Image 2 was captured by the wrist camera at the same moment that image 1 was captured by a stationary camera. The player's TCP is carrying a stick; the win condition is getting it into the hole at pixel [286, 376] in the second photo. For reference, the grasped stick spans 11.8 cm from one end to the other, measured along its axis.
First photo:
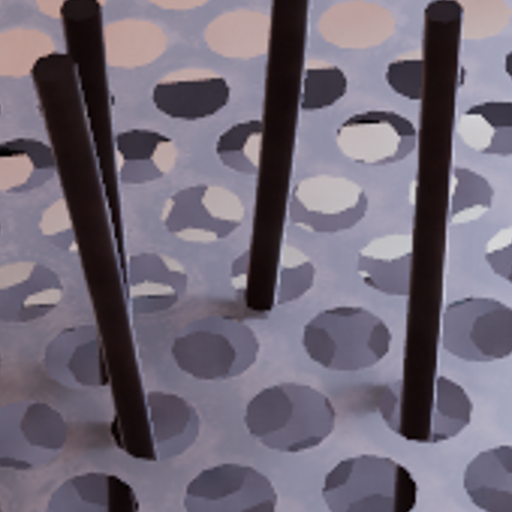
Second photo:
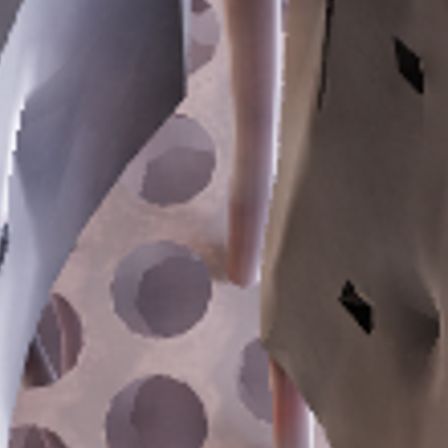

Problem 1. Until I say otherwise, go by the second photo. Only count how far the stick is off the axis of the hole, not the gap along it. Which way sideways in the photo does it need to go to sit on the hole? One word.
right

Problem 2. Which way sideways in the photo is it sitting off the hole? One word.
left

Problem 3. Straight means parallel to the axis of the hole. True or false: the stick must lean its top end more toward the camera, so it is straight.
False

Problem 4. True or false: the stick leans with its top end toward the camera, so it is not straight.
True

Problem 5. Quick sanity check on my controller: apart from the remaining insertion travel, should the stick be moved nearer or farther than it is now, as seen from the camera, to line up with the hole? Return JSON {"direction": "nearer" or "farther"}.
{"direction": "nearer"}

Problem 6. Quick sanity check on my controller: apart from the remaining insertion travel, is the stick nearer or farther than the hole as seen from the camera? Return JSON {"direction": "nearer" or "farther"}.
{"direction": "farther"}

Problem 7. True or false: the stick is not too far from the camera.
False
